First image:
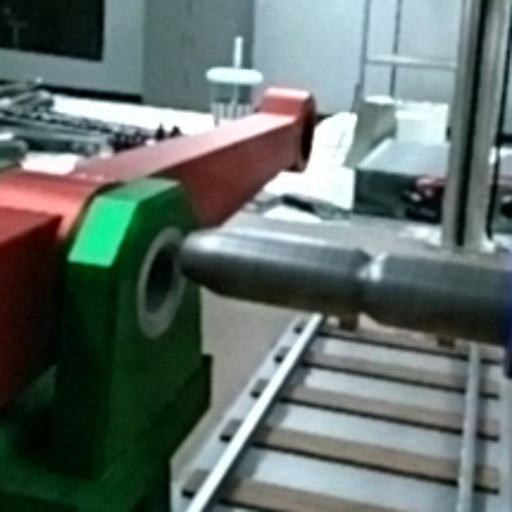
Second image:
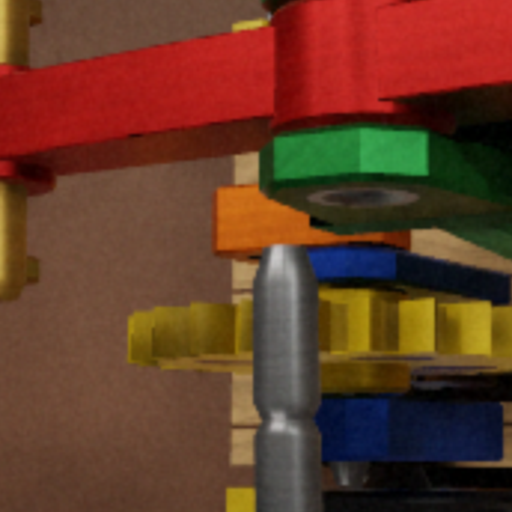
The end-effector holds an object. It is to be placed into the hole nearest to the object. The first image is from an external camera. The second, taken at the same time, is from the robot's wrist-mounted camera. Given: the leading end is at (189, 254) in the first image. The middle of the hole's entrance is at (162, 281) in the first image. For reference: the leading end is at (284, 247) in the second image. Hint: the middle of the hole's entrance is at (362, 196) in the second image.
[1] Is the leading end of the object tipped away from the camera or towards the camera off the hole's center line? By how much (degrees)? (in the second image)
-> 1 degree towards
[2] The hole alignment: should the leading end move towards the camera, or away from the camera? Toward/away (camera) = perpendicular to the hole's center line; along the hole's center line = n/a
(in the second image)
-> away
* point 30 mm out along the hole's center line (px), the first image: (434, 323)
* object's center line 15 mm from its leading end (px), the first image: (337, 279)
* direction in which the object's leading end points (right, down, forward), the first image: [-0.98, -0.13, 0.17]
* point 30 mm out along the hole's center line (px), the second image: (364, 480)
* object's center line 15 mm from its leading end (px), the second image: (286, 390)
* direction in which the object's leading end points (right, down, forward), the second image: [-0.02, -0.99, 0.12]
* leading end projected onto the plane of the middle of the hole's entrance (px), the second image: (284, 193)
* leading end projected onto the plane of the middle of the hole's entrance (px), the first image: (136, 246)
